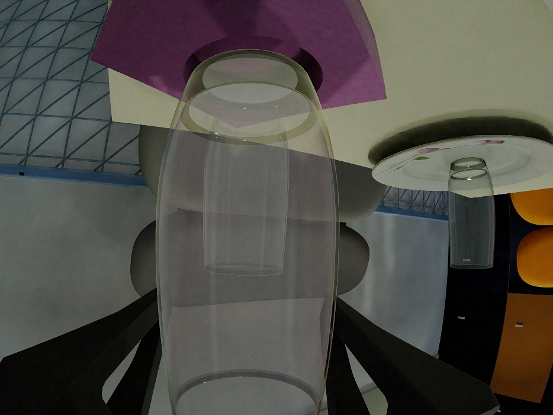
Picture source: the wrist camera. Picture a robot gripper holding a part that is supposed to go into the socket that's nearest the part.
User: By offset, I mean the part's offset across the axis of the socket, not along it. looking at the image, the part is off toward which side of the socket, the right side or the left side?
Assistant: the left side
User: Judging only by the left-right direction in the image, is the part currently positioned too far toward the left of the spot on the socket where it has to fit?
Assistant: Yes
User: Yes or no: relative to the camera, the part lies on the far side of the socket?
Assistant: No
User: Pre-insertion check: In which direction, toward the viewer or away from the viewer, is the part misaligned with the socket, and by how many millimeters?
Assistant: Toward the viewer, 3.8 mm
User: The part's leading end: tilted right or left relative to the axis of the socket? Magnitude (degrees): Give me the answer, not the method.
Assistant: 1° left
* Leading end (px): (249, 81)
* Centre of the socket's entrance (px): (252, 80)
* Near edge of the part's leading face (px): (251, 46)
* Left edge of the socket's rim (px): (184, 80)
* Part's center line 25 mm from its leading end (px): (248, 135)
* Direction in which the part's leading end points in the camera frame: [0.01, -0.99, 0.10]
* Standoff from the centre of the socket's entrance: 3.3 mm
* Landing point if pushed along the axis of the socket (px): (250, 75)
